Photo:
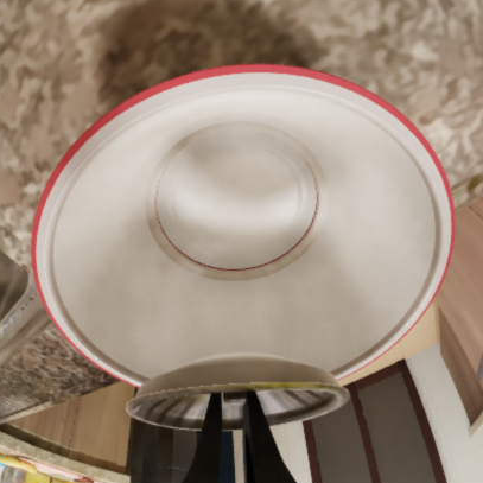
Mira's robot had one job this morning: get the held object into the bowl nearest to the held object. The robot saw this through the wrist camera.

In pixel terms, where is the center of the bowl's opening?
(254, 309)

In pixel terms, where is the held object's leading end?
(236, 374)

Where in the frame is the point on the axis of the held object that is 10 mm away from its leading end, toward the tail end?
(237, 398)

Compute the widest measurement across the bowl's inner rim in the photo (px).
390

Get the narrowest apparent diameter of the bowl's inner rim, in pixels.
300

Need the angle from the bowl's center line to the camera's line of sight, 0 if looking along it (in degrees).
50

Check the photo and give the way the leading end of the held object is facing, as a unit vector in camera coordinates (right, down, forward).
[-0.02, -0.79, 0.61]

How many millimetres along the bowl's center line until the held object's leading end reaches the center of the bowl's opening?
10.6 mm

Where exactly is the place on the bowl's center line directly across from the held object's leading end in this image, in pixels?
(258, 333)

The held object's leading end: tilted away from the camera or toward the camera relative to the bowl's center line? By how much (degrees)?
10° toward

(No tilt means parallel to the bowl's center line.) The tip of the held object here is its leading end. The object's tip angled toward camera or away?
toward

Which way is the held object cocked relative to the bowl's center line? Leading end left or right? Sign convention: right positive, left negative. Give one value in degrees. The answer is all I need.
2

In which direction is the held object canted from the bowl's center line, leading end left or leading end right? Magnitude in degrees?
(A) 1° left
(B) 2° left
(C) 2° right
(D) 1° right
C

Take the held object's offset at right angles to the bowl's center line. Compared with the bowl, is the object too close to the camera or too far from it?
Too far

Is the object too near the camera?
No
